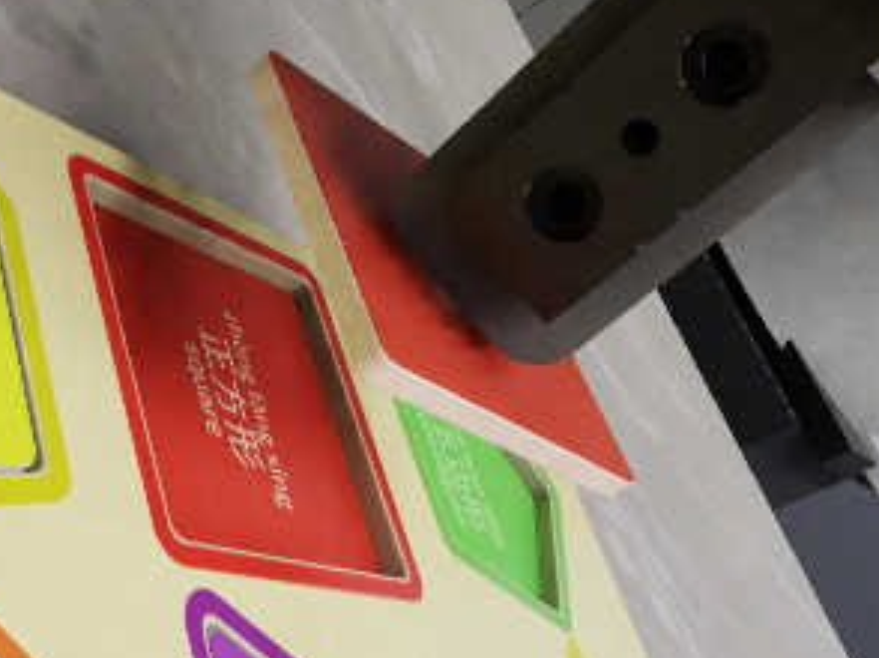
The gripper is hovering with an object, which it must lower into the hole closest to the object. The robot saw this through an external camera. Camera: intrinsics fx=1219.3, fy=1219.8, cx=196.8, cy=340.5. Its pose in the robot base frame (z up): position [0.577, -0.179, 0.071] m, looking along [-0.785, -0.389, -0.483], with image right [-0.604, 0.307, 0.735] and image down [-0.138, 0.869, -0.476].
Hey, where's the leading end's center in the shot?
(428, 283)

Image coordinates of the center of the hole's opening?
(254, 385)

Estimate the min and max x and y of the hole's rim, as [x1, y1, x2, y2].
[84, 173, 411, 581]

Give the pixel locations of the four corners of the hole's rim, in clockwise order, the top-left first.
(84, 173), (308, 280), (411, 581), (174, 539)

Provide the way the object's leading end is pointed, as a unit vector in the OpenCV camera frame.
[-0.67, 0.57, 0.48]

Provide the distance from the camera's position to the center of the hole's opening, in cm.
14.0 cm

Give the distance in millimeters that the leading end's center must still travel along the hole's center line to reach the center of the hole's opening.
24 mm

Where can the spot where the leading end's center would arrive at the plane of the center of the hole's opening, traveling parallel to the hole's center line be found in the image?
(253, 389)

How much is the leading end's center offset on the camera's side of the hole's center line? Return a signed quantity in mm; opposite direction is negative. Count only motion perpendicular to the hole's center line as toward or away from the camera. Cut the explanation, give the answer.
1

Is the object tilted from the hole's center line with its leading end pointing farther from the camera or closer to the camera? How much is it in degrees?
0.3 degrees farther

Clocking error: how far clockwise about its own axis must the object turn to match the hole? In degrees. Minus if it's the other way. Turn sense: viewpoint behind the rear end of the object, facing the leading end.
-8.5

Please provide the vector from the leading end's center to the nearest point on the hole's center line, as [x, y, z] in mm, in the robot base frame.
[-0.4, -0.6, 0.0]

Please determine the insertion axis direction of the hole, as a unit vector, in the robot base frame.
[0.00, 0.00, -1.00]

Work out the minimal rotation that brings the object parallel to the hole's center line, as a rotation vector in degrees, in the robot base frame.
[-6, -3, 0]

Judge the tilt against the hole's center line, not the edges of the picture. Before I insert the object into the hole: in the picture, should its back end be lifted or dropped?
Dropped

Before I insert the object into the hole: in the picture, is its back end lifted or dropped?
Lifted
